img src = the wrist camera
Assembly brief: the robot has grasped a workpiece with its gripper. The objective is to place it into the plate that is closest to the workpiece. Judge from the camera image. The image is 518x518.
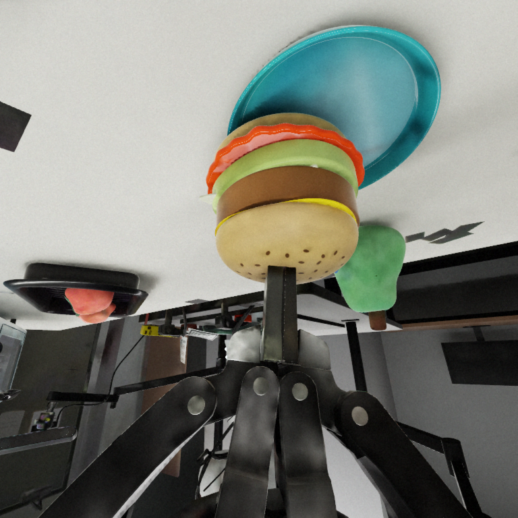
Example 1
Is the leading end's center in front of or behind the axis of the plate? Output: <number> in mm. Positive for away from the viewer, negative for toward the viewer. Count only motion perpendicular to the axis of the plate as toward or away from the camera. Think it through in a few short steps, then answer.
Leading end at [278, 166], plate at [324, 147]
Gap along the axis ≈ 4.5 mm
Pushed straight in, it lands at [278, 160]
Its miss has a component of 2.9 px away from the viewer
Scale that way ≈ 1.39 px/mm
Offset = 2.9 / 1.39 = 2.1 mm
=> 2.1
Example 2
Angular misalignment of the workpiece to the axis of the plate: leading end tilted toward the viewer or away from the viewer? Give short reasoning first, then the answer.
If it were straight, the workpiece would be seen about 49° from end-on
It's seen about 52° from end-on
Its back end leans 52 - 49 = 3° away from the viewer, so its leading end points toward the viewer
=> Toward
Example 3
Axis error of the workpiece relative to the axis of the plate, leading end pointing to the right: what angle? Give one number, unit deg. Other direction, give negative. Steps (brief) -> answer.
Leading end at [278, 166]
50 mm back along its center line: [284, 254]
If it were straight, that would be at [285, 252]
The difference has a component of 1.2 px to the left
At about 2.13 px/mm, that's 1.2 / 2.13 = 0.6 mm
Its back end leans asin(0.6 / 50) = 1° that way, so its leading end points to the right
=> 1
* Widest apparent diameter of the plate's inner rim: 219 px
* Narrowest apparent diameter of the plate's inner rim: 152 px
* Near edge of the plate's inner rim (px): [324, 38]
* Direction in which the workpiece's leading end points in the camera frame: [-0.04, -0.95, 0.30]
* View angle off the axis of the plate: 47°
